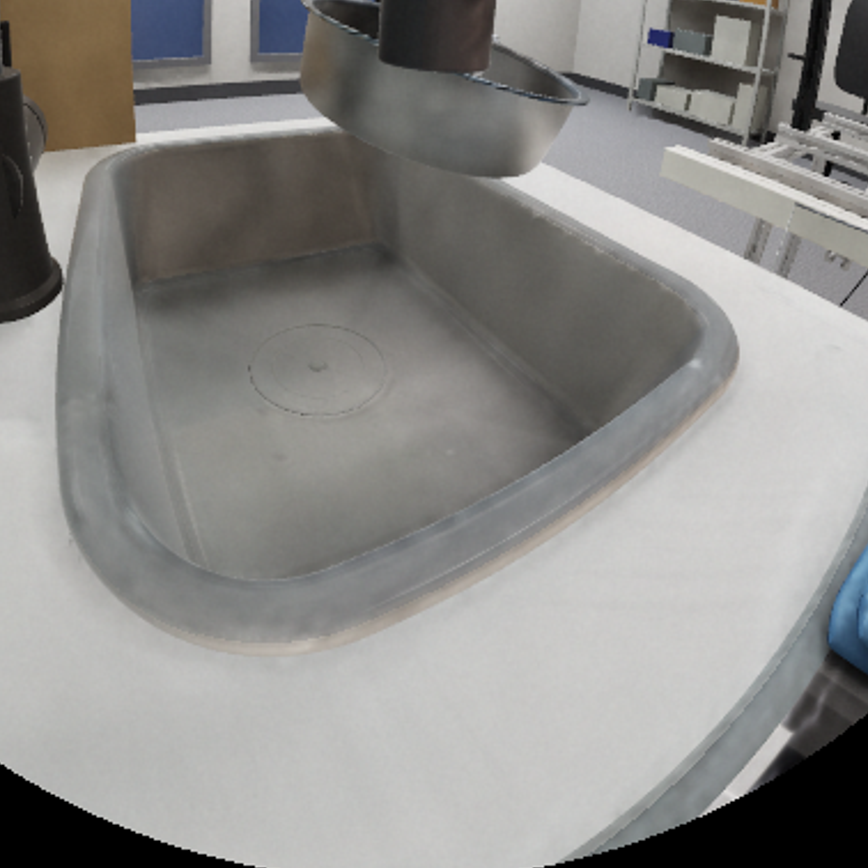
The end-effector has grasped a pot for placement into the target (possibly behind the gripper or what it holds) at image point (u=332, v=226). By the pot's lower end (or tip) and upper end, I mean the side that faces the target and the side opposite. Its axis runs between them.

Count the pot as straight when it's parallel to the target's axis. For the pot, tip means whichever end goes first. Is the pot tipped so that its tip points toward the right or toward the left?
Its tip points toward the left.
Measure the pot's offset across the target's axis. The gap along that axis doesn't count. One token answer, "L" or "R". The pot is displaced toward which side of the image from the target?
R
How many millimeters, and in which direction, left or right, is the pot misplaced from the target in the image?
28.2 mm, right
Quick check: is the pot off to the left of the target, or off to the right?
It's off to the right.
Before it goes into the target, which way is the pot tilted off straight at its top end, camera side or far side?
Camera side
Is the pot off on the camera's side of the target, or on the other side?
the other side
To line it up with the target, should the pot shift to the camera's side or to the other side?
the camera's side
